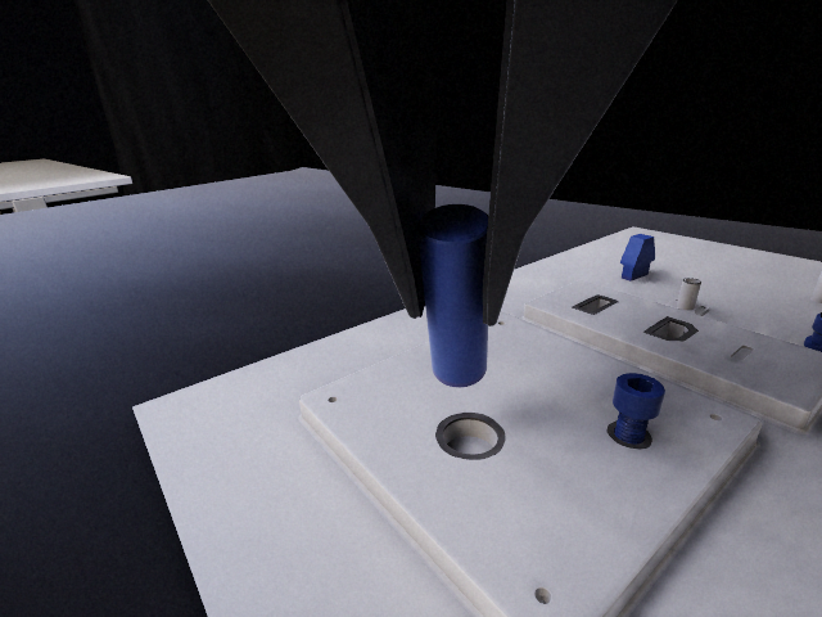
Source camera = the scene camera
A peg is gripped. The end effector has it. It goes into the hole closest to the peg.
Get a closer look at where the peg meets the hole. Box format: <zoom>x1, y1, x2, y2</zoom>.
<zoom>250, 160, 600, 510</zoom>
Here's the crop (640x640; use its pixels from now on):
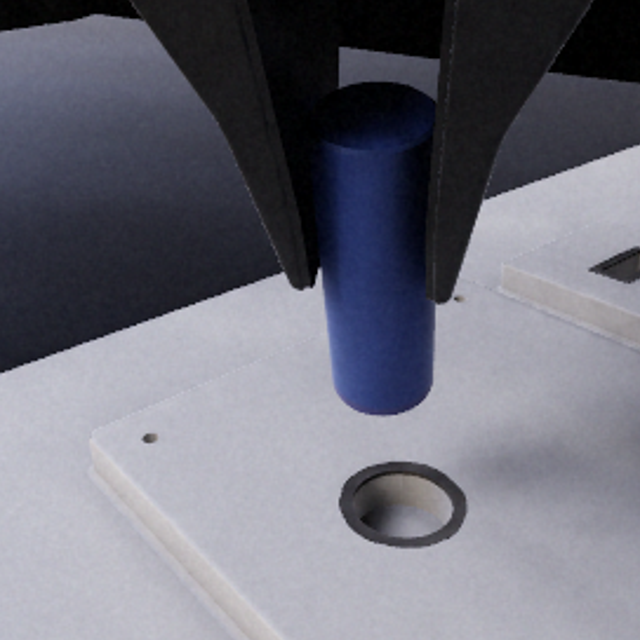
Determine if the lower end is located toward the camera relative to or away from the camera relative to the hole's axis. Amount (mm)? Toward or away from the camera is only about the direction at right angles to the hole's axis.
Away, 0.1 mm
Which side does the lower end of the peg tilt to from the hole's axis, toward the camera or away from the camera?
Away
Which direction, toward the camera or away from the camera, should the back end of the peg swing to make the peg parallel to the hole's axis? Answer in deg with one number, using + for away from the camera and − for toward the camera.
18
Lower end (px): (382, 377)
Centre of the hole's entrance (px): (402, 502)
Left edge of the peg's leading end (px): (332, 376)
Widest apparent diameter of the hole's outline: 101 px
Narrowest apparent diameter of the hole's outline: 67 px
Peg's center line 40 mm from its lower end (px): (374, 175)
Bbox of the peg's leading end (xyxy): [332, 340, 433, 418]
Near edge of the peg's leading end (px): (381, 418)
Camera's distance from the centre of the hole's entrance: 14.7 cm
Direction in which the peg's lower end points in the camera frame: [0.10, 0.73, 0.68]
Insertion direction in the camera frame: [0.03, 0.91, 0.42]
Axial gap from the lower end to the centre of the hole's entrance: 25.1 mm
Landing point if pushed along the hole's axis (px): (380, 500)
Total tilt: 18 deg
